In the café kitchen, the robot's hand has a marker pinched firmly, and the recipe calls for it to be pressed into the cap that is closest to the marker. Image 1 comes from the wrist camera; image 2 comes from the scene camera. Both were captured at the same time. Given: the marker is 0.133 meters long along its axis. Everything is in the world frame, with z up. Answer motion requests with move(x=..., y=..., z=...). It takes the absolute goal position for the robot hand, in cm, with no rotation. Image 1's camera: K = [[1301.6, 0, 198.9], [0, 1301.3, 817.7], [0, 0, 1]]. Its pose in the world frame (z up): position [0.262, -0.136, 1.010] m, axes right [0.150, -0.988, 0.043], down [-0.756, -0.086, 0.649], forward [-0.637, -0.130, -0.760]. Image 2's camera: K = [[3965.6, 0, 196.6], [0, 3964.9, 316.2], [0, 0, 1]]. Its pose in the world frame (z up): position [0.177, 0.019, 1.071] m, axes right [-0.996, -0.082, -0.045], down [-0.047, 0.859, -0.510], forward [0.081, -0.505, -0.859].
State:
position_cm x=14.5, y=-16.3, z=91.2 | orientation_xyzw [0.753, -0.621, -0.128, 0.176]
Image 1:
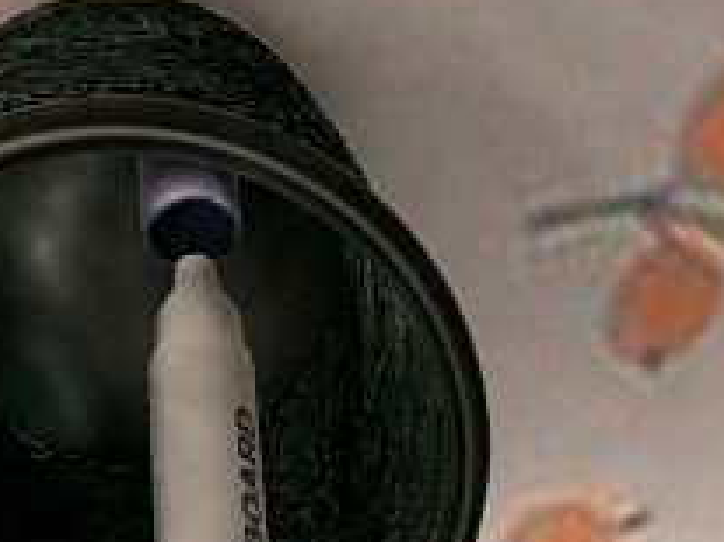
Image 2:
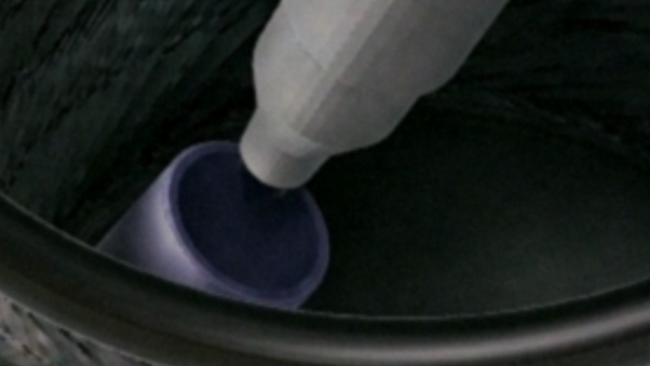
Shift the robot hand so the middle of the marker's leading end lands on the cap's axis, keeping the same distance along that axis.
move(x=14.3, y=-16.3, z=91.1)
